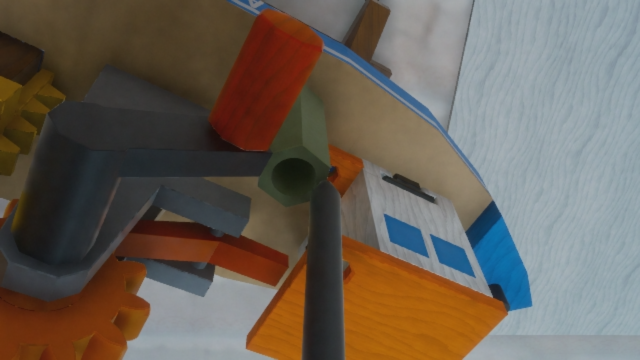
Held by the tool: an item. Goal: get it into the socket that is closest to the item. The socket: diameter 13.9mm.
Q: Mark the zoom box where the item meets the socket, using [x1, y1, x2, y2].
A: [240, 110, 430, 300]
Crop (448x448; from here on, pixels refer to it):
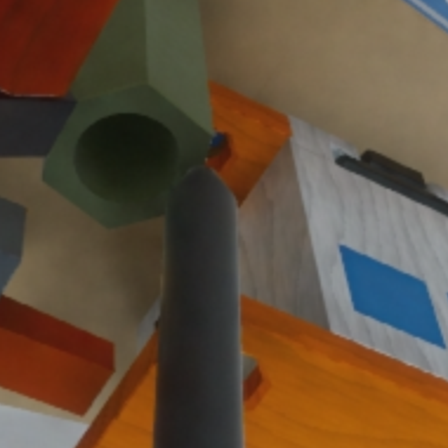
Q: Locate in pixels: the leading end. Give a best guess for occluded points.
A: x=201, y=177
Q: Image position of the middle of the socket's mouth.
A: x=127, y=159
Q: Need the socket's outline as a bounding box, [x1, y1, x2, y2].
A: [73, 113, 180, 203]
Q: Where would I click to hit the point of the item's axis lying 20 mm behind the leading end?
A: x=200, y=270
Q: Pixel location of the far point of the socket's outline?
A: x=130, y=203
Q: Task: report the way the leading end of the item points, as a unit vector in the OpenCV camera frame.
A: [0.02, -0.53, 0.85]
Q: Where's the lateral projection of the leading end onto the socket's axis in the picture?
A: x=127, y=166
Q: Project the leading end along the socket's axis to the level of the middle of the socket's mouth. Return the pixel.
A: x=200, y=170
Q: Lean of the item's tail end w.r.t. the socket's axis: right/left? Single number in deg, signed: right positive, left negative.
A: -3.5
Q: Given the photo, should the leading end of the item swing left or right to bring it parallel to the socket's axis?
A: Left
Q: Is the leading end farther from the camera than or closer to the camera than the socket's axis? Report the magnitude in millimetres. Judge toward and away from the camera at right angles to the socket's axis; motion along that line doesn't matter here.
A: 2 mm farther
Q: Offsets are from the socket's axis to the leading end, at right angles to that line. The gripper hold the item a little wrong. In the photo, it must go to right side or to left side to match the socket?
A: Left side
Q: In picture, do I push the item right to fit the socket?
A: No
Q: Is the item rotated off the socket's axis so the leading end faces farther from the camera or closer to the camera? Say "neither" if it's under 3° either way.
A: neither
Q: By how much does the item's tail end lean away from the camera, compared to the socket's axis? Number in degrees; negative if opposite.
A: -0.8
